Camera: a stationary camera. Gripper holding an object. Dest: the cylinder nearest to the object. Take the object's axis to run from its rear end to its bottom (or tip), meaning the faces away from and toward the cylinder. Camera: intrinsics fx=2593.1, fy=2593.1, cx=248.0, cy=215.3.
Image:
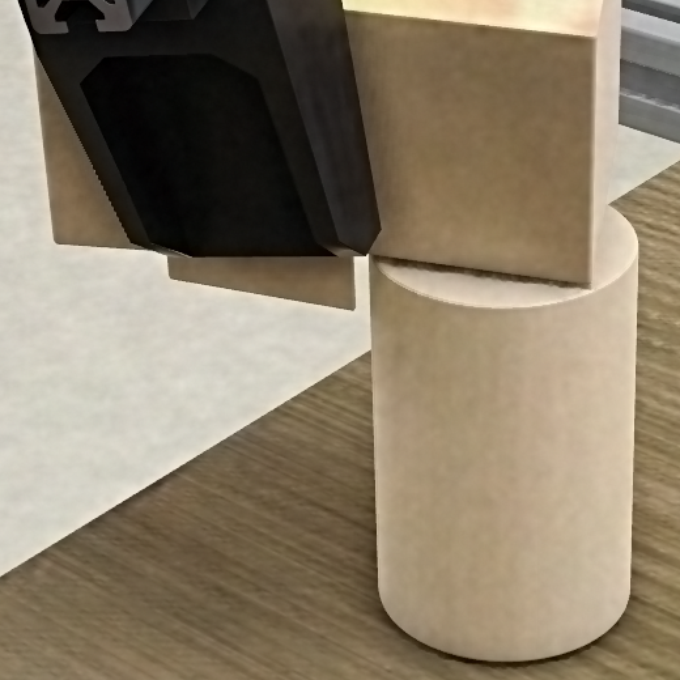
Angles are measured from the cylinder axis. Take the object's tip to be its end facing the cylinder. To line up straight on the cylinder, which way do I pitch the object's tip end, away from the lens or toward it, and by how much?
Toward the lens, 4°

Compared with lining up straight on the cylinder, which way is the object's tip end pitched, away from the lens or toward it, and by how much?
Away from the lens, 4°

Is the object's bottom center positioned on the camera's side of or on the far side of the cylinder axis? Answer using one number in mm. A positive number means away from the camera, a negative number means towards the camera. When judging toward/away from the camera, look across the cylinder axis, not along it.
7.7

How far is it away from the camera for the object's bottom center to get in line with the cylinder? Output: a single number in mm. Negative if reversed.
-7.7

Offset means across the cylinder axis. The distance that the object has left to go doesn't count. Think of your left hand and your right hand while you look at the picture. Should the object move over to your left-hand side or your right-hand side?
It should move over to the right-hand side.

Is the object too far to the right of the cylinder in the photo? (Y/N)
N
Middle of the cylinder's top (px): (503, 239)
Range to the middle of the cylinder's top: 28.4 cm
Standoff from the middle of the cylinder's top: 1.8 mm
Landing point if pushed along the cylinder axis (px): (330, 210)
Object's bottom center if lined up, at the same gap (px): (503, 225)
